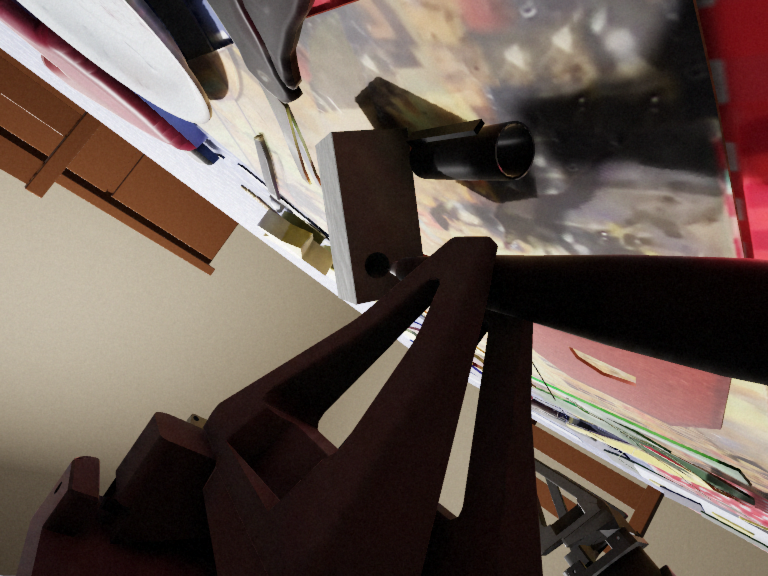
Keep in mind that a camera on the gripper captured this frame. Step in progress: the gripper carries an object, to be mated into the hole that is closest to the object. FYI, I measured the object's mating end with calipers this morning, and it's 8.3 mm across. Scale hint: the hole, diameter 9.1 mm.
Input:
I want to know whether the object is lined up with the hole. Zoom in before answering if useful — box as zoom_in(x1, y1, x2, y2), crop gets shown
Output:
zoom_in(330, 230, 430, 330)
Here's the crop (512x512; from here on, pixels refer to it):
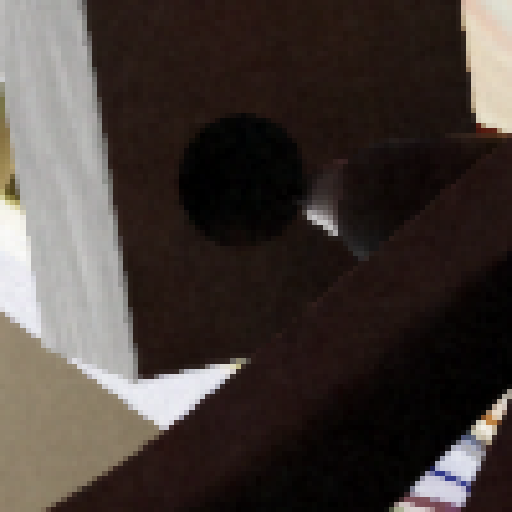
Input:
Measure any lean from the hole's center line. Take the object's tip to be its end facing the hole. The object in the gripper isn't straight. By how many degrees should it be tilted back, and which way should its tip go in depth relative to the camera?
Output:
7°, tip away from the camera
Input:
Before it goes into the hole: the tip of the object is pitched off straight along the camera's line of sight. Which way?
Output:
Toward the lens
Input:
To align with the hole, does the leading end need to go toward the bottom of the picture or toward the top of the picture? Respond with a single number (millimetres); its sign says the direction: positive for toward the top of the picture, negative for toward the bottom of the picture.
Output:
+0.1
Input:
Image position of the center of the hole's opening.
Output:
(242, 181)
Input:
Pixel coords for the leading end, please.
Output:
(295, 189)
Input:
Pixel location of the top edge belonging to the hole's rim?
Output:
(250, 113)
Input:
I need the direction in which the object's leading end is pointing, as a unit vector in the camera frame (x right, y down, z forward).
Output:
[-0.49, -0.11, 0.87]
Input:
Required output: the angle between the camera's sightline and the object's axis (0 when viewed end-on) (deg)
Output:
30 degrees
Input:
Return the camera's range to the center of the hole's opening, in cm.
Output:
15.7 cm
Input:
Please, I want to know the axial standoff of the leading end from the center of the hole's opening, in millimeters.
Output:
2.3 mm
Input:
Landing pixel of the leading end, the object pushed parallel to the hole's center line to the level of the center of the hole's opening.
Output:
(282, 187)
